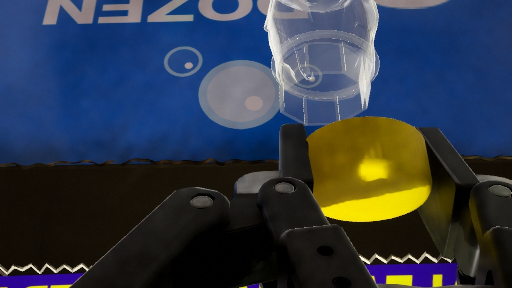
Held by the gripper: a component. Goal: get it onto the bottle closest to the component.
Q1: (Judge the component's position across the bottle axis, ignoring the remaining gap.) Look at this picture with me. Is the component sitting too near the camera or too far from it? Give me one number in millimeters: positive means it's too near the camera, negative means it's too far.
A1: +5 mm
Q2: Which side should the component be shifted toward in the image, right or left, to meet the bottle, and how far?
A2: Left, 10 mm
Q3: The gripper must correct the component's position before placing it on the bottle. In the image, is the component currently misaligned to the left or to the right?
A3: To the right
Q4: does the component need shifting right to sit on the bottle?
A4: no
